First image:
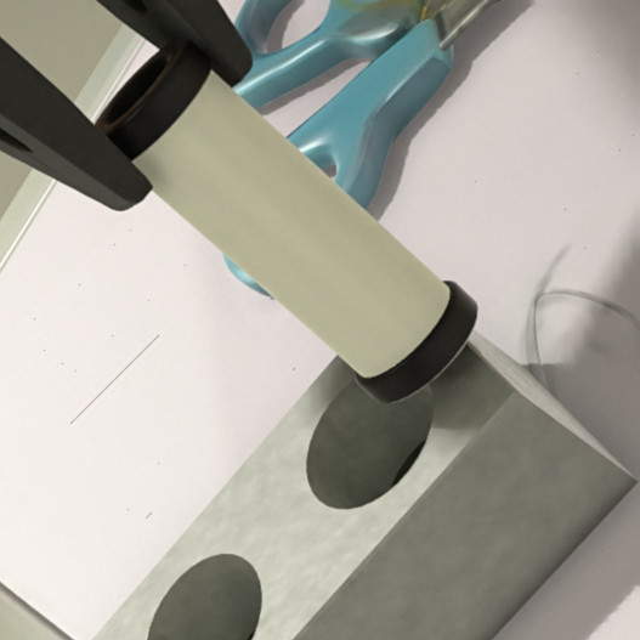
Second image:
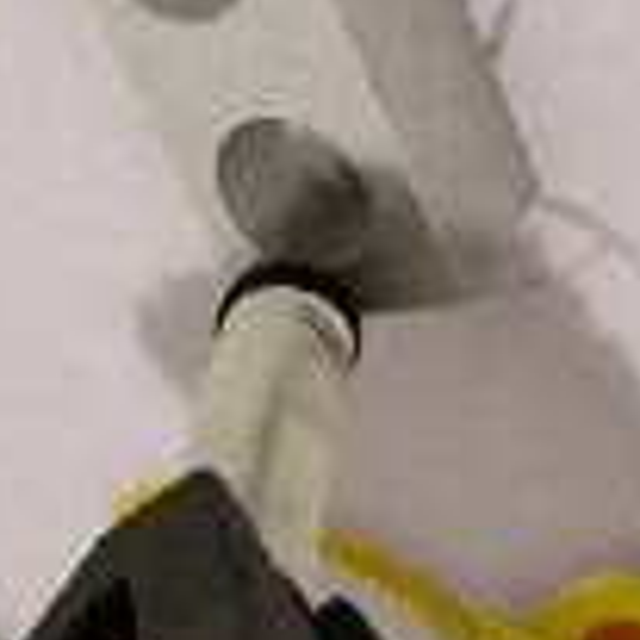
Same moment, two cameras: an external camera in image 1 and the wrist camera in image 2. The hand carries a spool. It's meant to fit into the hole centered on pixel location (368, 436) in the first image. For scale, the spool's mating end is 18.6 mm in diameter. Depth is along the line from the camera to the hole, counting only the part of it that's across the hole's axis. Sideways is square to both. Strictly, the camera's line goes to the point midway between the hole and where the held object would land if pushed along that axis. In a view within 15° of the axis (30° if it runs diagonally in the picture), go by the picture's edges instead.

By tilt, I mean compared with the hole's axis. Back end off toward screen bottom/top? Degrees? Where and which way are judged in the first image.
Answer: Toward screen top, 7°

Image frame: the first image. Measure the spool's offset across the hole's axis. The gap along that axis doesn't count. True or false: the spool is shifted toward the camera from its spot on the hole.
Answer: True

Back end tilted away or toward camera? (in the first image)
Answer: away

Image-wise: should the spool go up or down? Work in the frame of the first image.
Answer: Down

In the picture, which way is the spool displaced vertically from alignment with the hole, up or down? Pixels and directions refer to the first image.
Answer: Up

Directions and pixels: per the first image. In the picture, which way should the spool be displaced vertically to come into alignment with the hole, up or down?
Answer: Down
